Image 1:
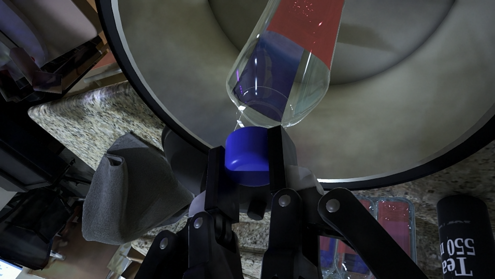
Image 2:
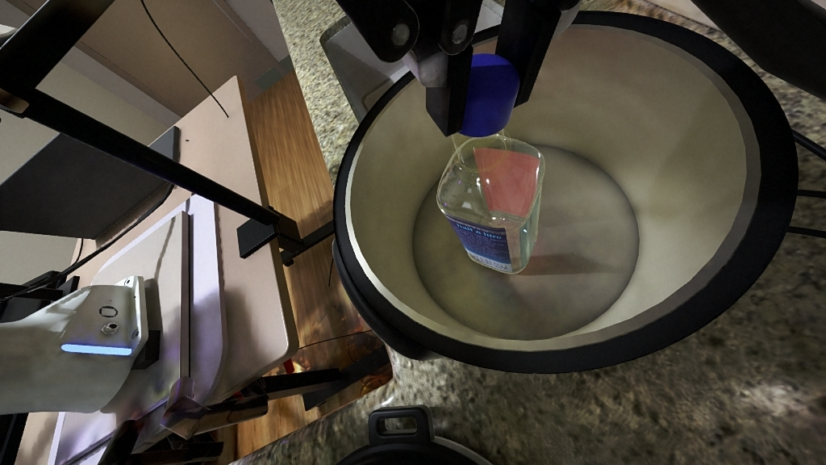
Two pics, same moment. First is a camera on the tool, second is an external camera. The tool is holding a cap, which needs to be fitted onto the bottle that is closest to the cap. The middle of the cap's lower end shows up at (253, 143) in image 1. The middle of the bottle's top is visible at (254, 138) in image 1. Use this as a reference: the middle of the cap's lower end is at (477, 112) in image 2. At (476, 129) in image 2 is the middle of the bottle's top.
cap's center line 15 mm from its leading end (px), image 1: (253, 166)

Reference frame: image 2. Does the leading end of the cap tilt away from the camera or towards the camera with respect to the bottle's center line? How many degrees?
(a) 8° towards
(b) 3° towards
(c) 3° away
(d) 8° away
c

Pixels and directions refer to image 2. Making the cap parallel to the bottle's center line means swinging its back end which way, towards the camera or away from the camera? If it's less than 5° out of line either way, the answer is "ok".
ok

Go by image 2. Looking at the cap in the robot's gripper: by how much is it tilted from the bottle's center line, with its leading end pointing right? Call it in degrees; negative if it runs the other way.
-16
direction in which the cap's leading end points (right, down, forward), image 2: [0.09, 0.37, 0.92]
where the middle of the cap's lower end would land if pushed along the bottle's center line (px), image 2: (479, 122)
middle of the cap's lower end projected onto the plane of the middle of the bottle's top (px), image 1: (257, 134)
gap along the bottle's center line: 0.70 cm

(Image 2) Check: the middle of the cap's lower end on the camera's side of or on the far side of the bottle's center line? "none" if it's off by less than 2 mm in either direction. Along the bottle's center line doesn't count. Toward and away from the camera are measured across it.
far side
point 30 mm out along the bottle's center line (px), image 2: (464, 77)
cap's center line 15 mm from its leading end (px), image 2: (481, 84)

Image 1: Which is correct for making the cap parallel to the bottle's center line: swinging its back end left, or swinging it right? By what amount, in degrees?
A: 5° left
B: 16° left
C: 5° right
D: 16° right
B
